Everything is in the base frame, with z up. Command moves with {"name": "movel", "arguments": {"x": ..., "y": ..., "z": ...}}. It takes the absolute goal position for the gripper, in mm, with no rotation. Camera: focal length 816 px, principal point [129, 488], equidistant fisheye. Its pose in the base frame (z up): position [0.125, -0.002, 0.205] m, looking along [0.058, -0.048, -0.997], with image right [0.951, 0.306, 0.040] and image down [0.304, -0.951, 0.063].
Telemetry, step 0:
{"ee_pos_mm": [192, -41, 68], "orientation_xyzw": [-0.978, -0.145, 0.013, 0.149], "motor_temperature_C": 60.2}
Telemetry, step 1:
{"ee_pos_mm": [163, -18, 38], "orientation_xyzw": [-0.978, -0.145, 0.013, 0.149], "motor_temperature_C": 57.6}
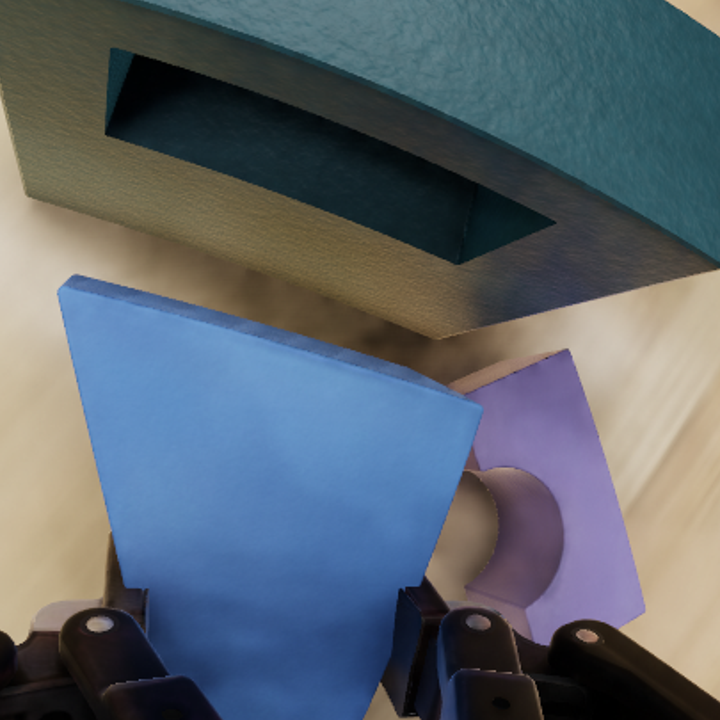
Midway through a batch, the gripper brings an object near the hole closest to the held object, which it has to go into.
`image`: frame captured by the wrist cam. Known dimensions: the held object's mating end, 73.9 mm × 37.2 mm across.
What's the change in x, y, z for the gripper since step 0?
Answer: [-29, 23, -30]
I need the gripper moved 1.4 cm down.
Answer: {"name": "movel", "arguments": {"x": 163, "y": -18, "z": 24}}
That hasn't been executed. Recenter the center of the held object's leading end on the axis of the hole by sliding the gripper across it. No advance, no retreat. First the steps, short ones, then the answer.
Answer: Now at [163, -18, 38]
Move by [-2, 0, 10]
x: 163 - 2 = 161
y: -18 + 0 = -18
z: 38 + 10 = 48
=> {"name": "movel", "arguments": {"x": 161, "y": -18, "z": 48}}
